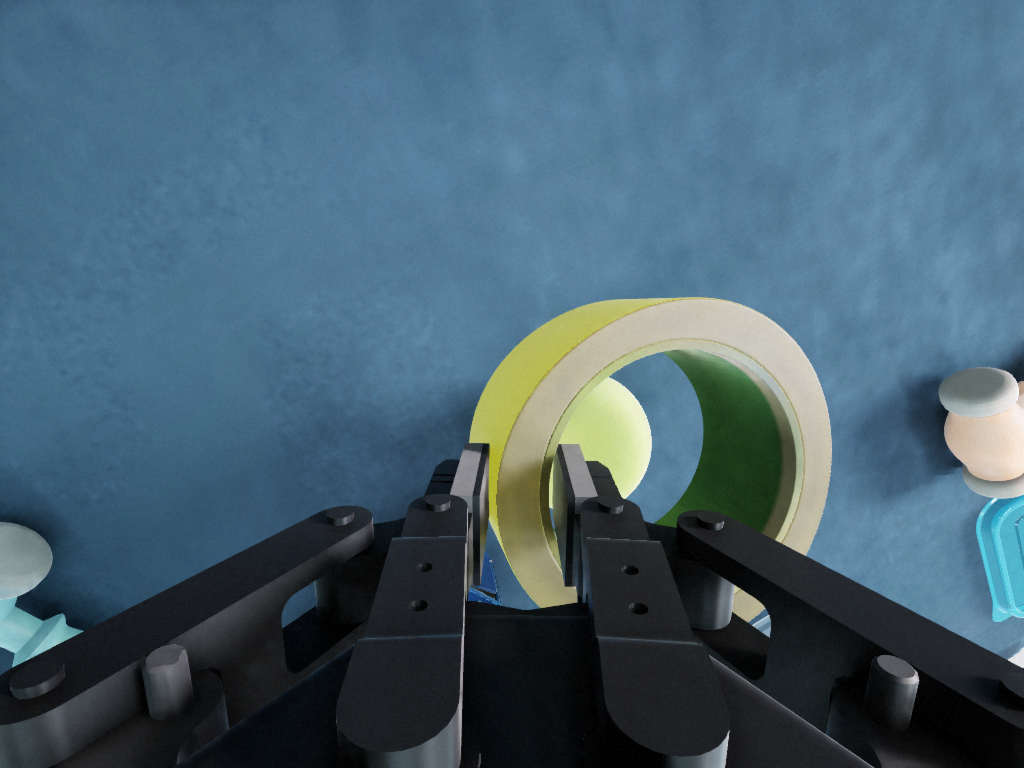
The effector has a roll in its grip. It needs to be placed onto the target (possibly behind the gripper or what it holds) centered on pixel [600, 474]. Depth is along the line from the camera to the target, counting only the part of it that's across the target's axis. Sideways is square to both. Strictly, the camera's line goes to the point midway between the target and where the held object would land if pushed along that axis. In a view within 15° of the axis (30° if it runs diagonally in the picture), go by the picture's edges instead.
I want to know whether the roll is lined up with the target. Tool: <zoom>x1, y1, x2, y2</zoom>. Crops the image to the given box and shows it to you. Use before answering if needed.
<zoom>390, 220, 800, 630</zoom>
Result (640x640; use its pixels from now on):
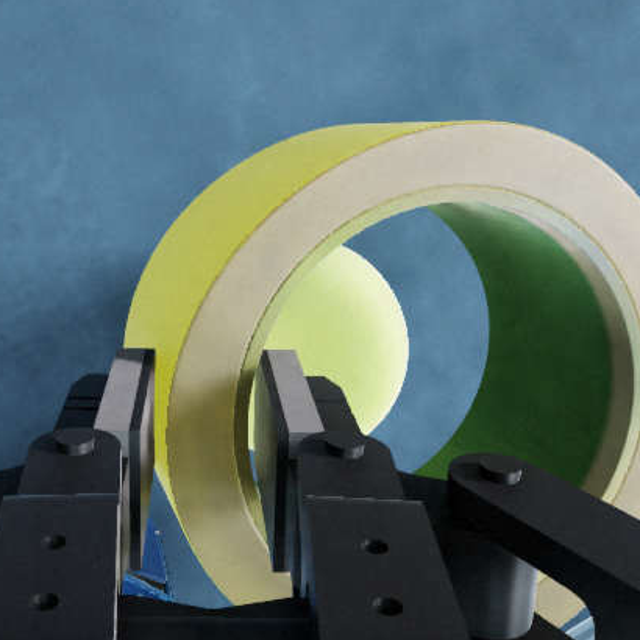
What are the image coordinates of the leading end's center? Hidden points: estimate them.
(343, 344)
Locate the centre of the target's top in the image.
(328, 396)
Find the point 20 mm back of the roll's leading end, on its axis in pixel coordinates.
(380, 367)
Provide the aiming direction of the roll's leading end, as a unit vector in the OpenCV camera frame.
[-0.22, -0.14, 0.97]
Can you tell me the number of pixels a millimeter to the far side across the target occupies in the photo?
3.3
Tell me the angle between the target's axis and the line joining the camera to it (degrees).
33
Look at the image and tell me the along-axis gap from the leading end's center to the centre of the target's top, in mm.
14.4
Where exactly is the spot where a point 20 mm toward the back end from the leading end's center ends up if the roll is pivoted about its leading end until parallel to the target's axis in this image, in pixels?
(375, 382)
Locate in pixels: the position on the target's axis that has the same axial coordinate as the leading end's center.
(347, 424)
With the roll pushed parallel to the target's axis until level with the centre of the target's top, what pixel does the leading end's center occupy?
(324, 321)
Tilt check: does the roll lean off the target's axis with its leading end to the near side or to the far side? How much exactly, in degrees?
6 degrees to the far side
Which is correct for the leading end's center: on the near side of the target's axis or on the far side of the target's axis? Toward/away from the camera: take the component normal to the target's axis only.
Near side
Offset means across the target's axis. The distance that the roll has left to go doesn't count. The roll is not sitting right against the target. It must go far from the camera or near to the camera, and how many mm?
Far from the camera, by 18.6 mm.
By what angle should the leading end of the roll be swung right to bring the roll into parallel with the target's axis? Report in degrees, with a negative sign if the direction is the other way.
8
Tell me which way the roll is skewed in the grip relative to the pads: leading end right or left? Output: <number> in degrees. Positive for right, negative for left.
-13
